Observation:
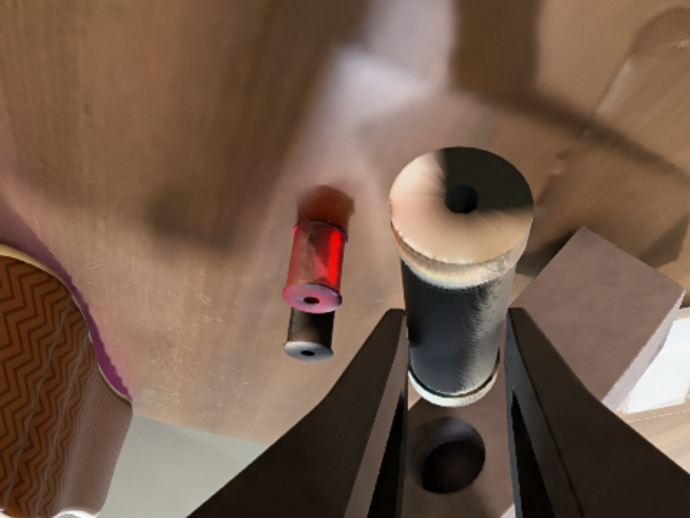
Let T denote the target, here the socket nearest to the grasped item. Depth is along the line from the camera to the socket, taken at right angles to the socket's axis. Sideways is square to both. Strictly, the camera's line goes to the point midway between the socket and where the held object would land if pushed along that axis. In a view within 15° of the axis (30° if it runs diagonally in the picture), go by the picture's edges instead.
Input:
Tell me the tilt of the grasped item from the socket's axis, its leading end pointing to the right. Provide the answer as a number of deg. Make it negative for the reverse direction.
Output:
-8
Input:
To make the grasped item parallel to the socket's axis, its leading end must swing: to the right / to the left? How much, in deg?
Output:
Right, 8°
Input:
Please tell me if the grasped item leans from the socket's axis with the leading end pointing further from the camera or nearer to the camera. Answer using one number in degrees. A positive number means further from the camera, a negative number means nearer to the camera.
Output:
4
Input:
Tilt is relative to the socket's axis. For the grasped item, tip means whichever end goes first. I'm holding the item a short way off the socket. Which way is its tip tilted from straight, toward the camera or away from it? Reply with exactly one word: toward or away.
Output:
away
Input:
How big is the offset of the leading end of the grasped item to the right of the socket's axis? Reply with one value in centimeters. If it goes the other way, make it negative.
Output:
1.12
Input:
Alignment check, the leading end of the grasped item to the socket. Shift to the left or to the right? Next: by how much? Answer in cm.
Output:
Left, 1.12 cm
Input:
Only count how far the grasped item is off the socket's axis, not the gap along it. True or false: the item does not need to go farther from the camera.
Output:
True
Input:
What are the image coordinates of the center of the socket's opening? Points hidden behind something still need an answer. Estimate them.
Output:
(444, 454)
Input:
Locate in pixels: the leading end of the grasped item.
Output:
(452, 366)
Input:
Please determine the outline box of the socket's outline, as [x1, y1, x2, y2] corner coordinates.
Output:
[404, 416, 485, 493]
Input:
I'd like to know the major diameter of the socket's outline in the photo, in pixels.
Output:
82 px
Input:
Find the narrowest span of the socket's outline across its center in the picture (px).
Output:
76 px
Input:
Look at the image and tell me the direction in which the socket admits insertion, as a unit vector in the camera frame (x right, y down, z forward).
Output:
[0.14, 0.66, 0.74]
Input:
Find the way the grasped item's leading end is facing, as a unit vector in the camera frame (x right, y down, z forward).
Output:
[-0.01, 0.66, 0.75]
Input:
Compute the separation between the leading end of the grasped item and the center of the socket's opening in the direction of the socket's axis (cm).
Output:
2.89 cm
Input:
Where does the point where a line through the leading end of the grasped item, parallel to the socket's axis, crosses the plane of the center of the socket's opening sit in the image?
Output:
(467, 404)
